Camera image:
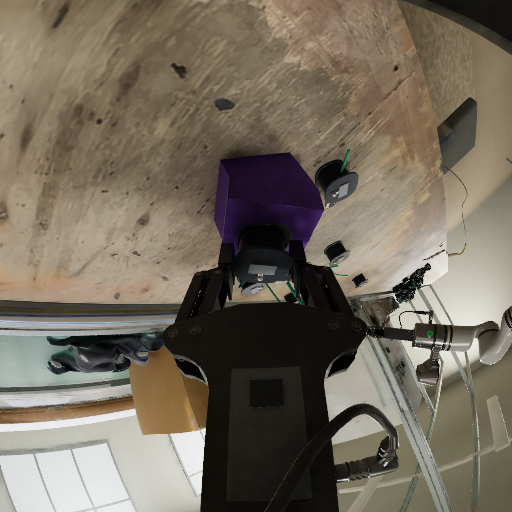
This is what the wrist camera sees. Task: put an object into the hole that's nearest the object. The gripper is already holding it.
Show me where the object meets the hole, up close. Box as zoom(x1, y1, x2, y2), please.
zoom(200, 170, 350, 320)
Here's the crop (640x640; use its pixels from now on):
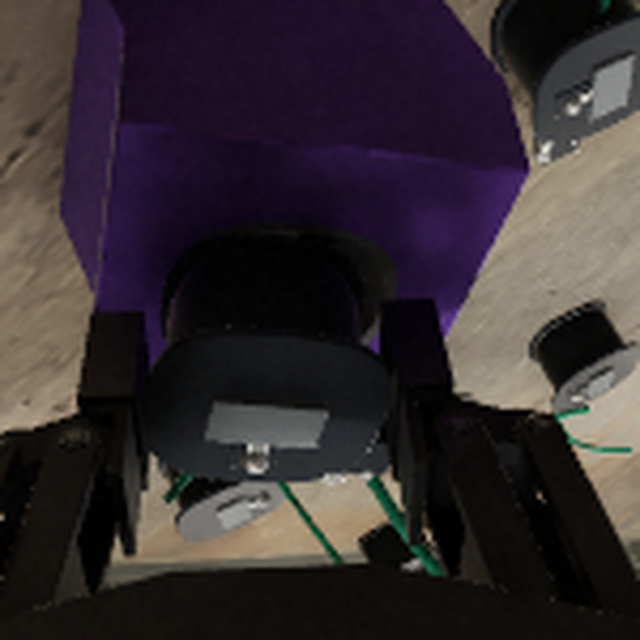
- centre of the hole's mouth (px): [281, 300]
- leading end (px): [261, 304]
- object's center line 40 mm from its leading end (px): [268, 527]
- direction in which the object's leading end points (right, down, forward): [-0.01, -0.78, 0.63]
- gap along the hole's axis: 2.1 mm
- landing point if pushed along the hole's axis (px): [261, 293]
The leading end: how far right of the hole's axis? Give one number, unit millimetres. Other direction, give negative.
-3.2
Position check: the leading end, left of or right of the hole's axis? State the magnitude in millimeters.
left, 3.2 mm
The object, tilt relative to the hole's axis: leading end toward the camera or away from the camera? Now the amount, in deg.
away, 3°
